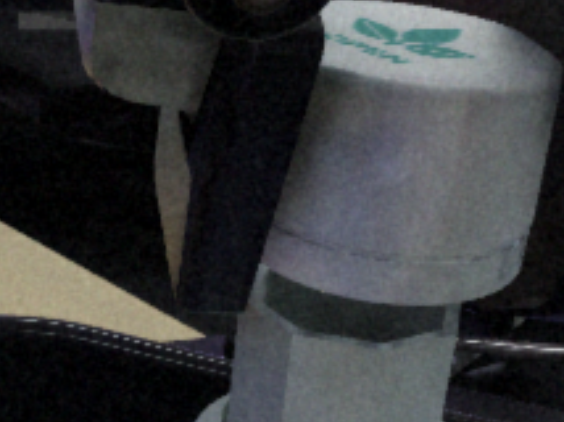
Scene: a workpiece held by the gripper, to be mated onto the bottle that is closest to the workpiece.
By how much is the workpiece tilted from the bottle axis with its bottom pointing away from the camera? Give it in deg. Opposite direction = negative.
+2.2
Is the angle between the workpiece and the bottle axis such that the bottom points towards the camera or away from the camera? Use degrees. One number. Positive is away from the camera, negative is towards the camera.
+2.2
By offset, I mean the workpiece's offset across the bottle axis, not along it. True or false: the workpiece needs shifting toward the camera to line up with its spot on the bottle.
False
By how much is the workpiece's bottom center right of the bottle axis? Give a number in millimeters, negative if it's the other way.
+1.7
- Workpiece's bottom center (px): (378, 240)
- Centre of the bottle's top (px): (353, 297)
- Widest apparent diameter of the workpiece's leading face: 288 px
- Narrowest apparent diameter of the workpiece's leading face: 117 px
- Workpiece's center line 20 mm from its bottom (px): (408, 46)
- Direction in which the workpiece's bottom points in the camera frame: [-0.11, 0.87, 0.49]
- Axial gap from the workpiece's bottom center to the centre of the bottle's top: 7.7 mm
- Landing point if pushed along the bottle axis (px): (368, 308)
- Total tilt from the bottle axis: 2.2°
